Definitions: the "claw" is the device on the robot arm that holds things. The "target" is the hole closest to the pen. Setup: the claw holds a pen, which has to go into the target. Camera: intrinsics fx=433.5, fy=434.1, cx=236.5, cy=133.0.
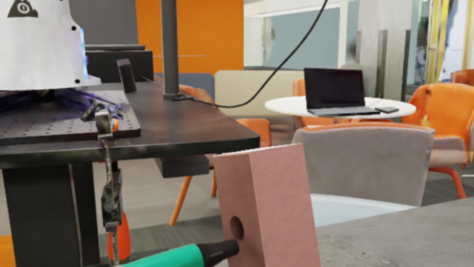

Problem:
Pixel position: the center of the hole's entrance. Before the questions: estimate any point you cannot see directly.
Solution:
(236, 228)
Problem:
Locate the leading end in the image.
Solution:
(235, 246)
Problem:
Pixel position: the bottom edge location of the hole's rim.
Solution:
(240, 241)
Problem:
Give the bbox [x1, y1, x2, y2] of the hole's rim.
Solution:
[230, 215, 244, 241]
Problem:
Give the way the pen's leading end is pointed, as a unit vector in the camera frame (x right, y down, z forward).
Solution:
[0.83, -0.13, 0.54]
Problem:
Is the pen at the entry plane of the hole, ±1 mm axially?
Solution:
no
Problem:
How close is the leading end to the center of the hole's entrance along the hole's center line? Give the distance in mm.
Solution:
5.4 mm
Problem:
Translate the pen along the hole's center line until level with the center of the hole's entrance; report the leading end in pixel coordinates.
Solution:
(247, 242)
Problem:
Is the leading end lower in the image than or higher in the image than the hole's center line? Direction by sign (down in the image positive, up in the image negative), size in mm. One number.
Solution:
6.5
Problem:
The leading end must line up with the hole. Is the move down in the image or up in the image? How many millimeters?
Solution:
up, 6.5 mm
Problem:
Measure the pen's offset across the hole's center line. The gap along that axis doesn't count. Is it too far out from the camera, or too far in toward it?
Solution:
Too far in toward the camera, 5.1 mm.
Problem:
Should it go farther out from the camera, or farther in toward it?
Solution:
Farther out from the camera, 5.1 mm.
